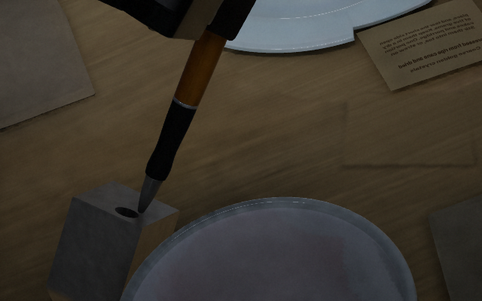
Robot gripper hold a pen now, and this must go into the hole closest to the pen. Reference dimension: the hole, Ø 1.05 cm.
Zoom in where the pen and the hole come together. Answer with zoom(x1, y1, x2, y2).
zoom(90, 150, 190, 250)
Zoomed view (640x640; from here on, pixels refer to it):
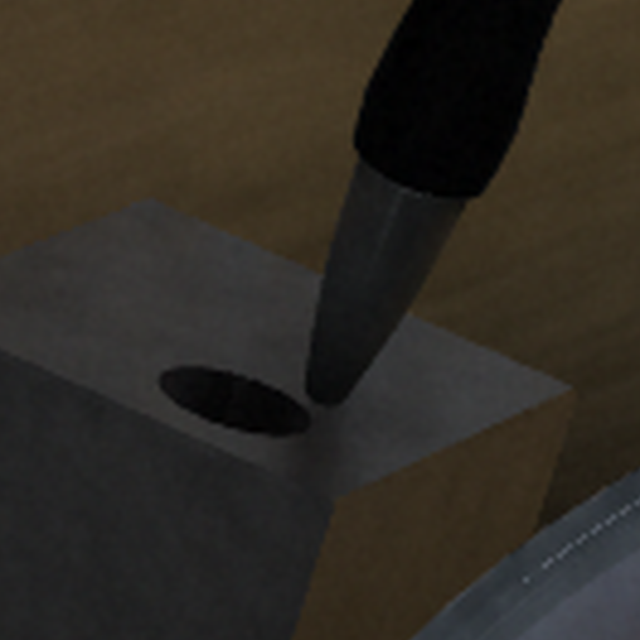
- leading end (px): (321, 399)
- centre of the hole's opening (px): (235, 401)
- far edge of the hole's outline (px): (243, 375)
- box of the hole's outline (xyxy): [158, 366, 312, 436]
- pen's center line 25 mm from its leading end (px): (458, 68)
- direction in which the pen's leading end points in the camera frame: [-0.37, 0.87, 0.31]
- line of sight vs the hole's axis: 70 deg

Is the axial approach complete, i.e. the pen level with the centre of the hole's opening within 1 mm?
yes
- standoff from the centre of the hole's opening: 1 mm

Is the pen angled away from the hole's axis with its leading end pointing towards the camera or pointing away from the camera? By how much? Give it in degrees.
away, 2 deg

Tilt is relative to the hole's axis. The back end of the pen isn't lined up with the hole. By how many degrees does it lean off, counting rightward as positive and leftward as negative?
+5°

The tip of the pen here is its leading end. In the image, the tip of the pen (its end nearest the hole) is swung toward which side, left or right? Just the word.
left

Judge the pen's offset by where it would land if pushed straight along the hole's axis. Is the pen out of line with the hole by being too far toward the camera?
No

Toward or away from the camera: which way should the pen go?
Toward the camera
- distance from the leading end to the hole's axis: 6 mm
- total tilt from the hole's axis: 5 deg
